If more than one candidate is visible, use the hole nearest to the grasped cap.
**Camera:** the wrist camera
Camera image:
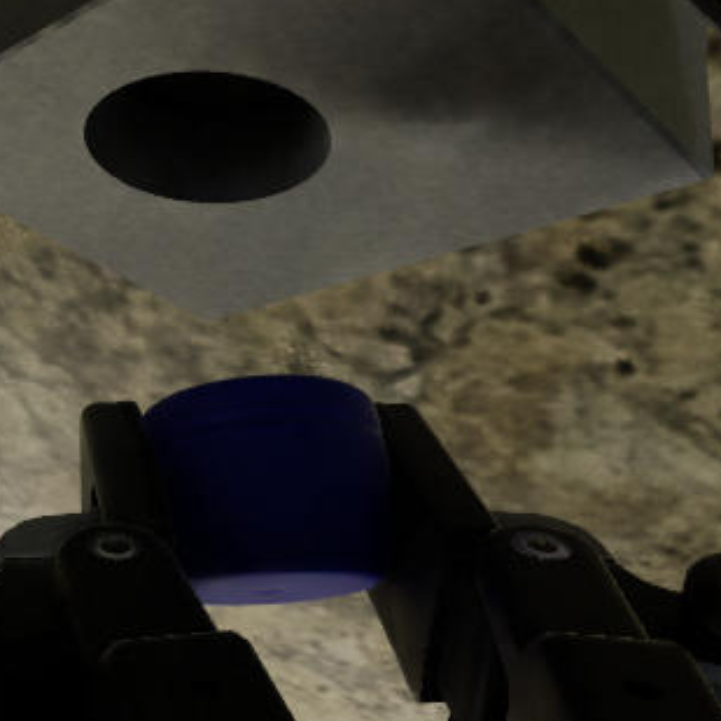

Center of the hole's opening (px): (205,143)
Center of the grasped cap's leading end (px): (254,408)
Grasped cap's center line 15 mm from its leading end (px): (265,523)
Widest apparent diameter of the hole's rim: 248 px
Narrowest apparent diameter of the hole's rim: 131 px
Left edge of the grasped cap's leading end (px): (138,416)
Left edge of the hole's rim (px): (84,138)
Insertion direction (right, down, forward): [0.11, -0.94, 0.33]
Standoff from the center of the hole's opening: 33.0 mm
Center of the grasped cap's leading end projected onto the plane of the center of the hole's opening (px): (268,181)
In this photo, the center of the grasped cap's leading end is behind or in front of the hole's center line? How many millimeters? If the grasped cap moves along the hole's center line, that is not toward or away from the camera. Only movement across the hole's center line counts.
Behind, 9.1 mm
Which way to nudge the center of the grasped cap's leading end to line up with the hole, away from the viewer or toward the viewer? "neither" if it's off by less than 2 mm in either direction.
Toward
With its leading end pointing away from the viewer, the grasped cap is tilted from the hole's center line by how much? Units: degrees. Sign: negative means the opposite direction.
-3
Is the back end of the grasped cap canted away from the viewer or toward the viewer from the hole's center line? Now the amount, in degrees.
Away, 3 degrees
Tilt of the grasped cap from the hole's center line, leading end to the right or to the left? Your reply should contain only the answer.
Left
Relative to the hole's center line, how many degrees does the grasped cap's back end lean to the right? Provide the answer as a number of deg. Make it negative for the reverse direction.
9
